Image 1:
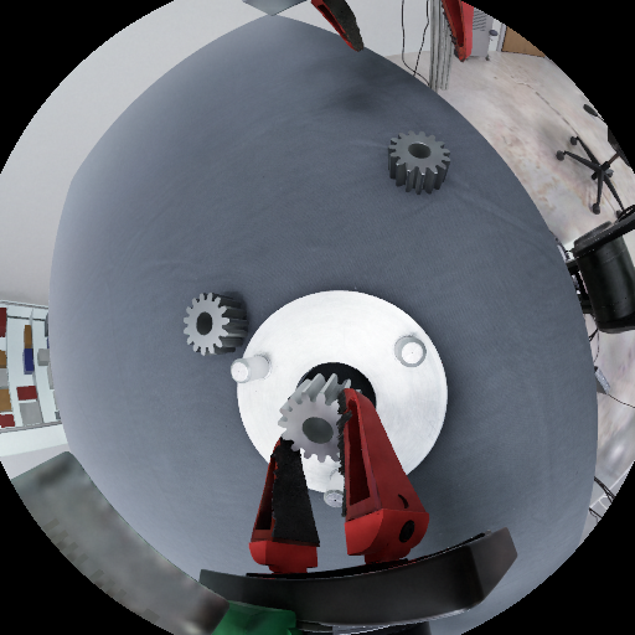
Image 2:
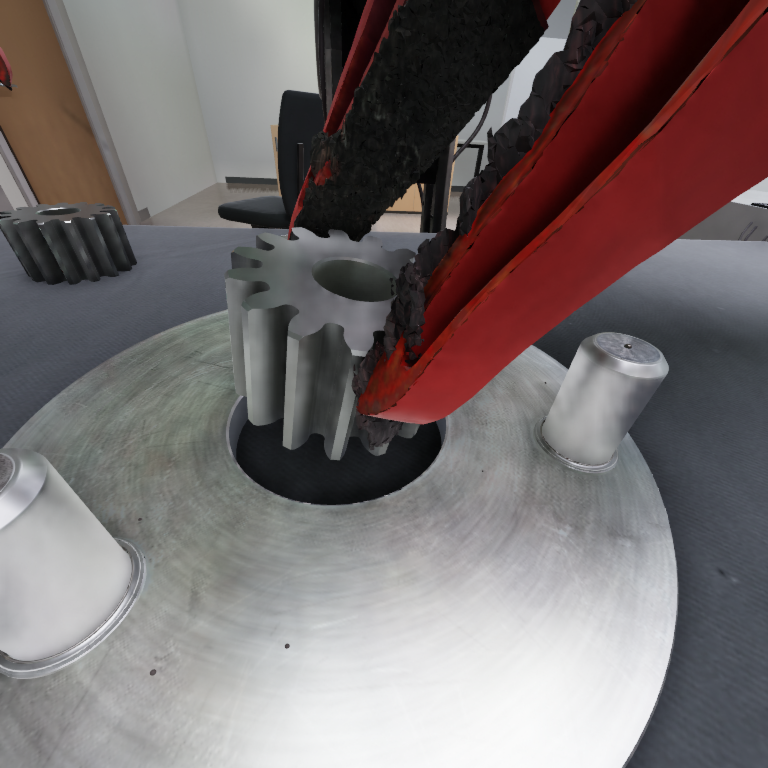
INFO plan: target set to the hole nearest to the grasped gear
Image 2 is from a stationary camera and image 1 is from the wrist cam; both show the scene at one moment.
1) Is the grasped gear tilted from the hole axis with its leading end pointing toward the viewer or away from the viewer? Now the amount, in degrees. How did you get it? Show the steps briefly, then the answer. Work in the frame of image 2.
If it were straight, the grasped gear would be seen about 53° from end-on
It's seen about 47° from end-on
Its back end leans 53 - 47 = 6° toward the viewer, so its leading end points away from the viewer
Answer: 6° away

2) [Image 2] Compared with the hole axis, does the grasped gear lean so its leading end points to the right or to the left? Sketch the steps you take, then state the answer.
Leading end at (337,380)
20 mm back along its center line: (352,303)
If it were straight, that would be at (334,296)
The difference has a component of 17.7 px to the right
At about 5.37 px/mm, that's 17.7 / 5.37 = 3.3 mm
Its back end leans asin(3.3 / 20) = 9° that way, so its leading end points to the left
Answer: Left
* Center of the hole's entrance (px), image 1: (334,403)
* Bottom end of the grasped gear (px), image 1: (330,407)
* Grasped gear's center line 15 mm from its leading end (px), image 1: (323,420)
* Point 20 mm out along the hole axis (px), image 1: (326,413)
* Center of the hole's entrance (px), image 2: (341,410)
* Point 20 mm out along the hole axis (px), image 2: (338,337)
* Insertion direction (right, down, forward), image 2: [-0.05, 0.79, 0.61]
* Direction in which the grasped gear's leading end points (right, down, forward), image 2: [-0.22, 0.71, 0.67]
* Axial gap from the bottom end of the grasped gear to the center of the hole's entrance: 9.2 mm
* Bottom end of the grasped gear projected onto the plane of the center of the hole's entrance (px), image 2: (339,410)
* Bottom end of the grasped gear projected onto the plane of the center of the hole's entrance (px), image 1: (333,403)

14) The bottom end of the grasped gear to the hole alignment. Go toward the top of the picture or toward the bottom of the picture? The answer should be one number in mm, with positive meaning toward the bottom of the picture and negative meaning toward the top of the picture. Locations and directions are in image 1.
0.3
